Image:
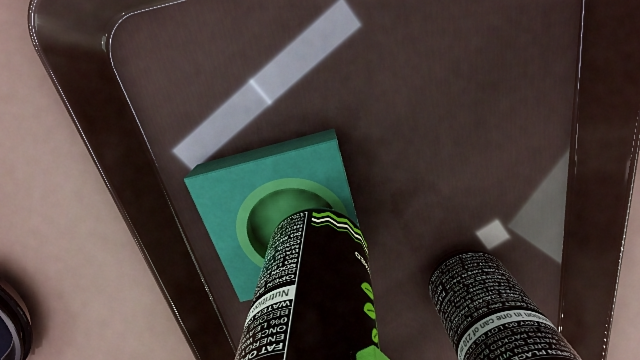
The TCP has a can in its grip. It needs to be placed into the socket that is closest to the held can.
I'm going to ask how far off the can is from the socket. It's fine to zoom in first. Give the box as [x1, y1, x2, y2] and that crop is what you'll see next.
[190, 130, 420, 360]
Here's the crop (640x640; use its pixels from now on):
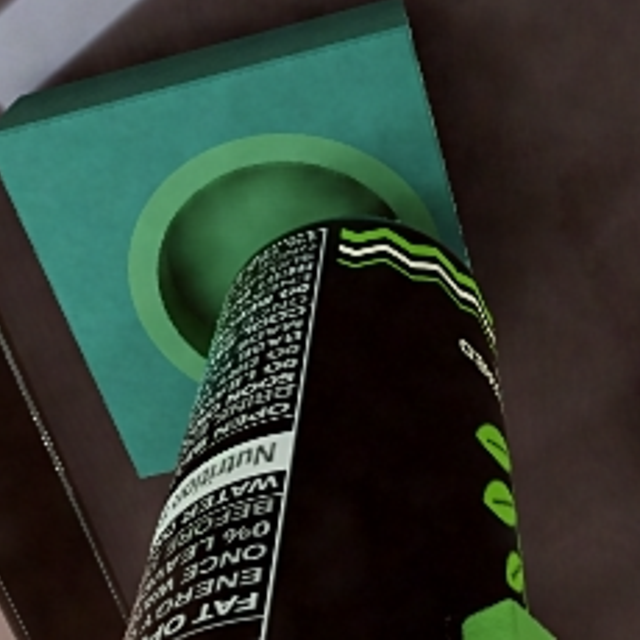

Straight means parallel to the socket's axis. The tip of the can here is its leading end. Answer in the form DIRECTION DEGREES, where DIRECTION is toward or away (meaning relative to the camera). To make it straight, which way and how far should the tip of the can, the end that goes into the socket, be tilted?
away 4

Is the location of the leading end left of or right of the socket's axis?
right

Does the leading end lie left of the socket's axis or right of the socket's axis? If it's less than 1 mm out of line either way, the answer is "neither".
right

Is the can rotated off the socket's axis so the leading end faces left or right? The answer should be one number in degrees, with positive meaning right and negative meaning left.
3

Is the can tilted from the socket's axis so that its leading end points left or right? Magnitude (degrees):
3° right
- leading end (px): (359, 303)
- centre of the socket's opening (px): (287, 279)
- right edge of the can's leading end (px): (465, 311)
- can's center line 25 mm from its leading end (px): (352, 387)
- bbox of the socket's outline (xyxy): [157, 161, 416, 385]
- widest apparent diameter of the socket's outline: 260 px
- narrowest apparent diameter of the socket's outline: 223 px
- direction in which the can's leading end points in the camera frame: [0.05, -0.45, 0.89]
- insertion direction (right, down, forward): [-0.01, -0.39, 0.92]
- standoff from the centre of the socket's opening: 8.2 mm
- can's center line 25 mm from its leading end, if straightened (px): (360, 380)
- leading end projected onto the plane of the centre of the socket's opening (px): (358, 281)
